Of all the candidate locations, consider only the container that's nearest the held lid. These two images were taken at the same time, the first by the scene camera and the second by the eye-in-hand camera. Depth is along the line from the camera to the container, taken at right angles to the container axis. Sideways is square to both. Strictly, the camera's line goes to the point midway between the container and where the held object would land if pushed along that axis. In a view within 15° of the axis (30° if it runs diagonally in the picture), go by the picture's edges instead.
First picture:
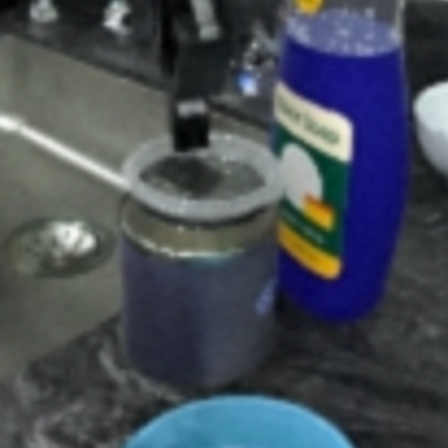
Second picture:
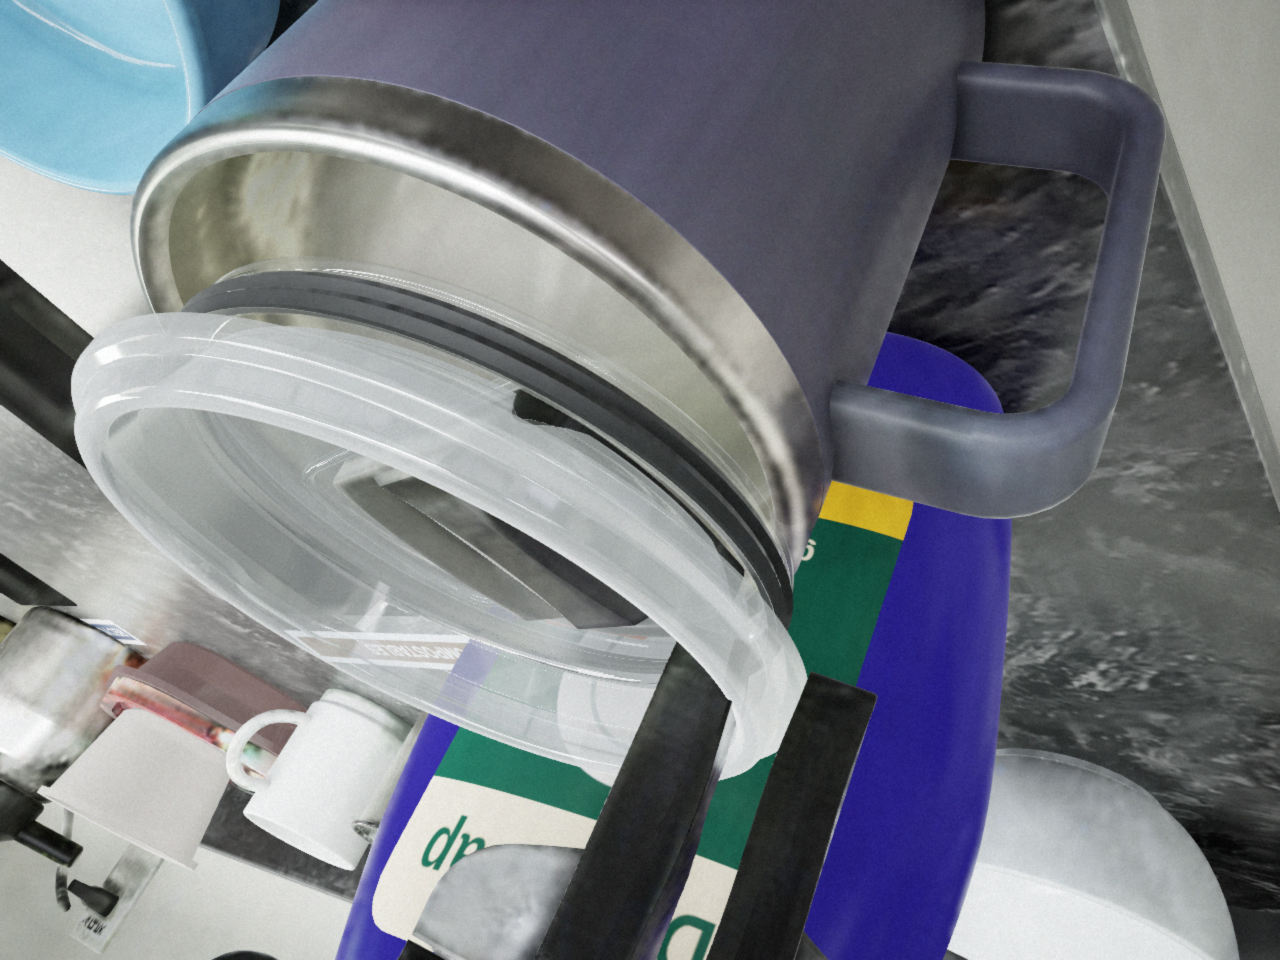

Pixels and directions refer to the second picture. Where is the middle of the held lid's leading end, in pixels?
(490, 489)

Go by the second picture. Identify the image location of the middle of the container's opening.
(454, 441)

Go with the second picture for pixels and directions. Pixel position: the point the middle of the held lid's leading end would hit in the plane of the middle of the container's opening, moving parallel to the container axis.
(502, 469)

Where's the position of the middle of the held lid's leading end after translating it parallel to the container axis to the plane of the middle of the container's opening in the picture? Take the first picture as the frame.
(202, 200)

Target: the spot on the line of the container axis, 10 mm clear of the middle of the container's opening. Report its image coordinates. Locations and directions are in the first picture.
(199, 191)

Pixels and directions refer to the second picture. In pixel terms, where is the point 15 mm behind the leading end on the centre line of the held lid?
(434, 593)

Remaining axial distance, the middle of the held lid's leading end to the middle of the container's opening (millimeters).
3 mm

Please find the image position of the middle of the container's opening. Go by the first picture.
(199, 207)

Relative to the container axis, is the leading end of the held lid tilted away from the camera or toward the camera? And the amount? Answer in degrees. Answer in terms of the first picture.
toward, 2°

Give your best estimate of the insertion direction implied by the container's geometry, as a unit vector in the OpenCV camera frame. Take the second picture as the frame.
[0.39, -0.77, 0.51]

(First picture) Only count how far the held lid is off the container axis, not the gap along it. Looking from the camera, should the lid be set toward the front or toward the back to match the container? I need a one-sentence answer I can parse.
It should be set toward the front.

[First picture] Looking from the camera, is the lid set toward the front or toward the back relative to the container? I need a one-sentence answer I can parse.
It is set toward the back.

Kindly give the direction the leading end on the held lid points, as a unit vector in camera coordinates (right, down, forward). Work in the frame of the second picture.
[0.36, -0.80, 0.47]

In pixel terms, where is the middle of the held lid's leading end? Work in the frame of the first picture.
(202, 195)

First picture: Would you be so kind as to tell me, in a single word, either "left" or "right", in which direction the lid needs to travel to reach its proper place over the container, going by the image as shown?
left

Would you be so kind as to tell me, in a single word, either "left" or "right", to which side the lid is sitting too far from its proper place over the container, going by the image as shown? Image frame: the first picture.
right

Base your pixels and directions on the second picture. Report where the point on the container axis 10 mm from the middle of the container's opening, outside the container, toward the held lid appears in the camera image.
(414, 504)

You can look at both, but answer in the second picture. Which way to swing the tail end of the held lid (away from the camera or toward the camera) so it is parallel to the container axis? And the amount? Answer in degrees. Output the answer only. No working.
toward, 2°

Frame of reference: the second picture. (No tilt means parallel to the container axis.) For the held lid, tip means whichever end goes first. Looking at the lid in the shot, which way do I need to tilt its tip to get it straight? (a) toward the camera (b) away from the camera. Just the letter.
b
